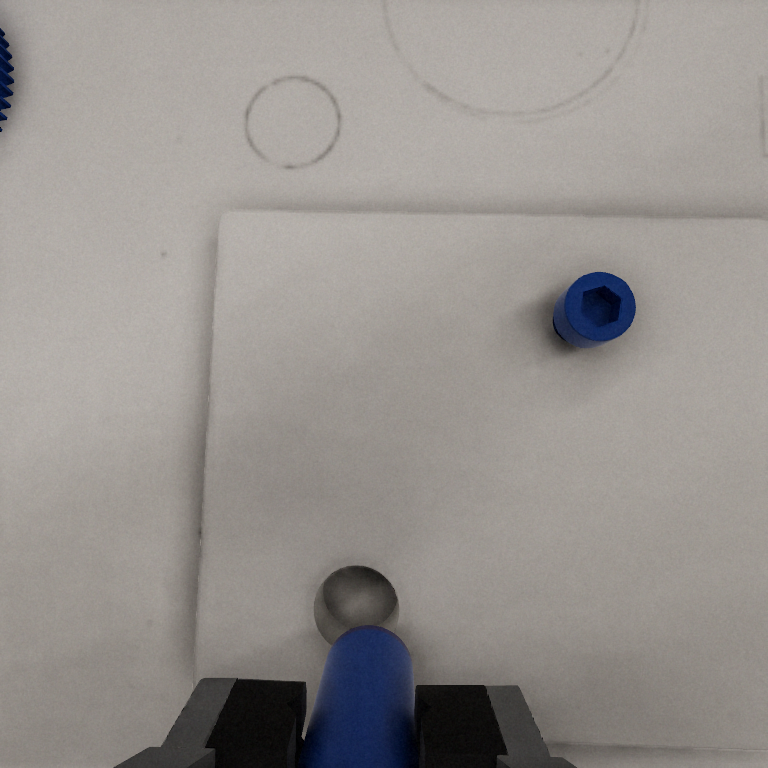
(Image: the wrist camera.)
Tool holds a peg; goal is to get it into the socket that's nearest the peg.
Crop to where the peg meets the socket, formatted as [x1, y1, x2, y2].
[190, 418, 540, 768]
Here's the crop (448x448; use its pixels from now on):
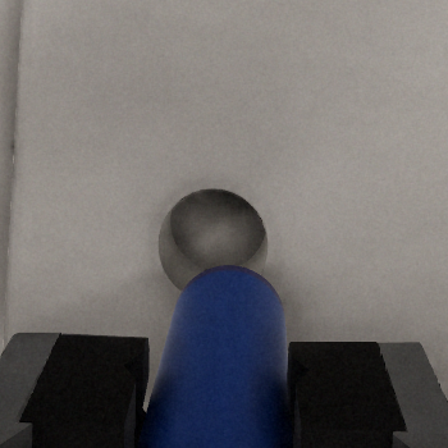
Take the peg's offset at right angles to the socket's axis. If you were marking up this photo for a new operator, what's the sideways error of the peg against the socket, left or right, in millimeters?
Right, 4.3 mm
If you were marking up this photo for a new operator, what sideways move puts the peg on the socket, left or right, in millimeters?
Left, 4.3 mm
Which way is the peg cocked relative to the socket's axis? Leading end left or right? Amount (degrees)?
left, 1°
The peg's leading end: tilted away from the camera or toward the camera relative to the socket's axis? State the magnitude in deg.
toward, 4°
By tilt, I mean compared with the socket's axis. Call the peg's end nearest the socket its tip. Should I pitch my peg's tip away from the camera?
Yes.
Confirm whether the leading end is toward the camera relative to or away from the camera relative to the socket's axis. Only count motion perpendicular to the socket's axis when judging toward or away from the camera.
away
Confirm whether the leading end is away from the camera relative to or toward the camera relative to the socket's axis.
away
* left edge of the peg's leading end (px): (173, 310)
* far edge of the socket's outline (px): (203, 300)
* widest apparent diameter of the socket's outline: 112 px
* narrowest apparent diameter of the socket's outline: 107 px
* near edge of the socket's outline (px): (222, 190)
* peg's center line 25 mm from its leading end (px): (218, 430)
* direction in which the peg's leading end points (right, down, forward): [0.02, 0.03, 1.00]
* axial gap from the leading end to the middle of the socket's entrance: 8.0 mm
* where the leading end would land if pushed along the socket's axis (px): (231, 299)
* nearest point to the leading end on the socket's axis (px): (209, 262)
